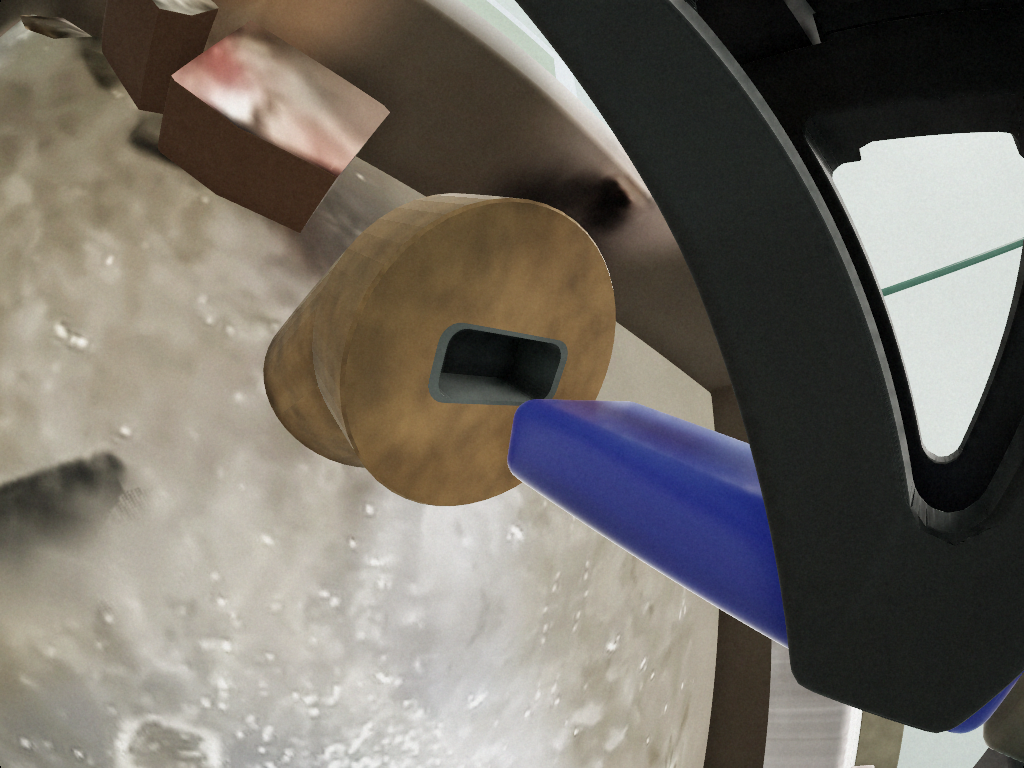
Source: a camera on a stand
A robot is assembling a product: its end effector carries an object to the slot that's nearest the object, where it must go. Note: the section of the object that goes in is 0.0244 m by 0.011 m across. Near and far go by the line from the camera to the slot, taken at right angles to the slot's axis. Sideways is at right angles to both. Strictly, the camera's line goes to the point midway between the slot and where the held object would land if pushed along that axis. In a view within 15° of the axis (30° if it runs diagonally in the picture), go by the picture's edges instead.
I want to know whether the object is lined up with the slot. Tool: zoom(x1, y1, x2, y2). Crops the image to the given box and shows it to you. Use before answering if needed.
zoom(260, 180, 810, 730)
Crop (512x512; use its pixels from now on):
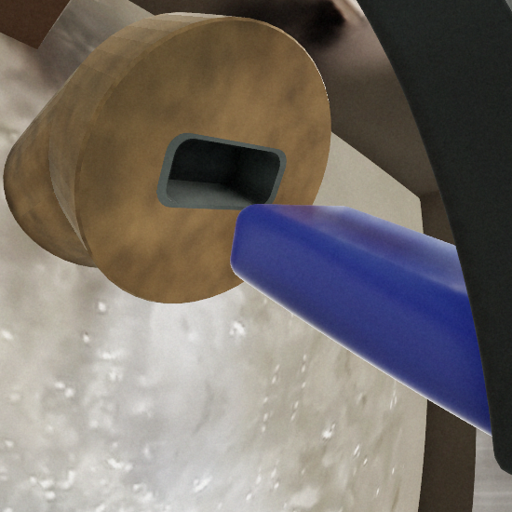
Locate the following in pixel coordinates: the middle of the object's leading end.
[288, 234]
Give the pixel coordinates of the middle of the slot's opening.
[228, 176]
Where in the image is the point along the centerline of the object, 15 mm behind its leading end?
[362, 270]
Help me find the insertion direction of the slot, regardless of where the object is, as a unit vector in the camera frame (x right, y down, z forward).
[-0.59, -0.39, 0.71]
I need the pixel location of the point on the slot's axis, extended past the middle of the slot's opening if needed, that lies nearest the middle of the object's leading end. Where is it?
[293, 216]
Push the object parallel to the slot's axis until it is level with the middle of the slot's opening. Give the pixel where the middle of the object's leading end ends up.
[225, 191]
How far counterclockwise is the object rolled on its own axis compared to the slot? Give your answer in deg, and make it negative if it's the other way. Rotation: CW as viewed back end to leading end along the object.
3
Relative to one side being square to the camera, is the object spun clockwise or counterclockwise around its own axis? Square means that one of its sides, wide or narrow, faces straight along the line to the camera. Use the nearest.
counterclockwise
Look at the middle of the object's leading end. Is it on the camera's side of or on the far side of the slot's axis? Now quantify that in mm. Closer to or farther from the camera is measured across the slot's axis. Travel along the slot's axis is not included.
1.4 mm to the far side
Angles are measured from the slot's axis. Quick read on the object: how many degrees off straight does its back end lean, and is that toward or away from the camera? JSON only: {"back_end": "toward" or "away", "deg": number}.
{"back_end": "toward", "deg": 8}
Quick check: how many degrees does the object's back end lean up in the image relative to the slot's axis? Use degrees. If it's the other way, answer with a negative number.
6
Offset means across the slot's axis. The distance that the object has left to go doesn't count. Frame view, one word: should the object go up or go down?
up
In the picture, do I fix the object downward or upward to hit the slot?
Fix it upward in the picture.
